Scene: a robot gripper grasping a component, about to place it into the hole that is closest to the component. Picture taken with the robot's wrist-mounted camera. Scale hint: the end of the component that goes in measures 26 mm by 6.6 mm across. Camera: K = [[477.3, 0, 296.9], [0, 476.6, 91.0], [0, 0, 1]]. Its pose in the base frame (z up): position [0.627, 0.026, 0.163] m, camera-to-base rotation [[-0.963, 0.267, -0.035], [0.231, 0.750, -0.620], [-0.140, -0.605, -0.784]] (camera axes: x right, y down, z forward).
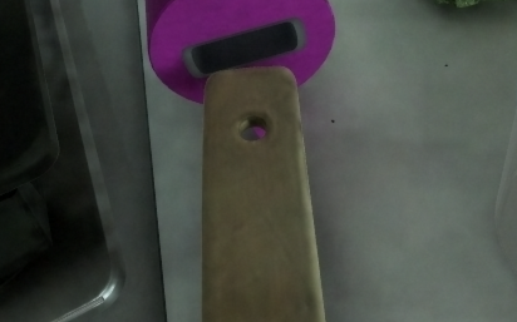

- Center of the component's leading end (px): (250, 71)
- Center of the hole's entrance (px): (245, 48)
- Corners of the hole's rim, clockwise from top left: (187, 49), (293, 19), (299, 48), (200, 75)
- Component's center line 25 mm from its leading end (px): (254, 150)
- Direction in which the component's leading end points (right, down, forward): [-0.09, -0.84, 0.54]

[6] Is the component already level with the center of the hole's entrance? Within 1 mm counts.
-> No
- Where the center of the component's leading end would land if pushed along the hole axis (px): (245, 48)
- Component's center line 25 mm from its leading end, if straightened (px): (267, 142)

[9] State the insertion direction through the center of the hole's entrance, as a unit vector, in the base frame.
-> [0.00, -1.00, 0.00]

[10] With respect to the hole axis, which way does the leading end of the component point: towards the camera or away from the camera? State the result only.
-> Towards

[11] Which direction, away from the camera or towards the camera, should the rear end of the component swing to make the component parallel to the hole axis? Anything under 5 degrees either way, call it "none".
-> Towards

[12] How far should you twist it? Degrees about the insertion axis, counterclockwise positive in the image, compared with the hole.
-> +7

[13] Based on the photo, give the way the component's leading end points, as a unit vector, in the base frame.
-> [-0.15, -0.98, 0.10]

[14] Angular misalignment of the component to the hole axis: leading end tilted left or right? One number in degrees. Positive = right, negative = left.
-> 8
